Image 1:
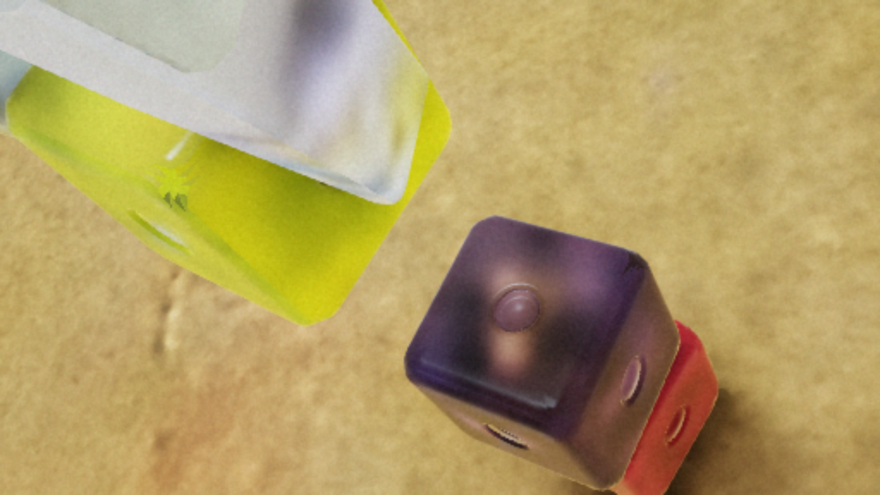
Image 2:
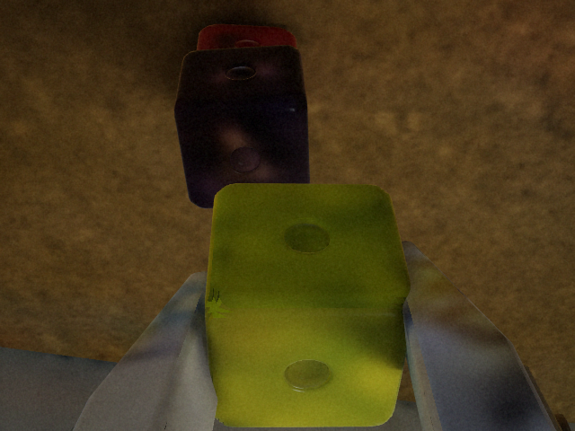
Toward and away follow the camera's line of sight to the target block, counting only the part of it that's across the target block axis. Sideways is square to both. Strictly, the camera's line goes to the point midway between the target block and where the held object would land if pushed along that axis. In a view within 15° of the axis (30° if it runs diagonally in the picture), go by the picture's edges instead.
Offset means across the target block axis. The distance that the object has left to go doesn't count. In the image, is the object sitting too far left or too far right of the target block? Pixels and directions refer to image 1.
Left
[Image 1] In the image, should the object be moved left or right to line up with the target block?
Right
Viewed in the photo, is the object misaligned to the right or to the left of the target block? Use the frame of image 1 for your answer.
Left
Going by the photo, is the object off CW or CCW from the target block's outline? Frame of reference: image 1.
It's off 4° CW.
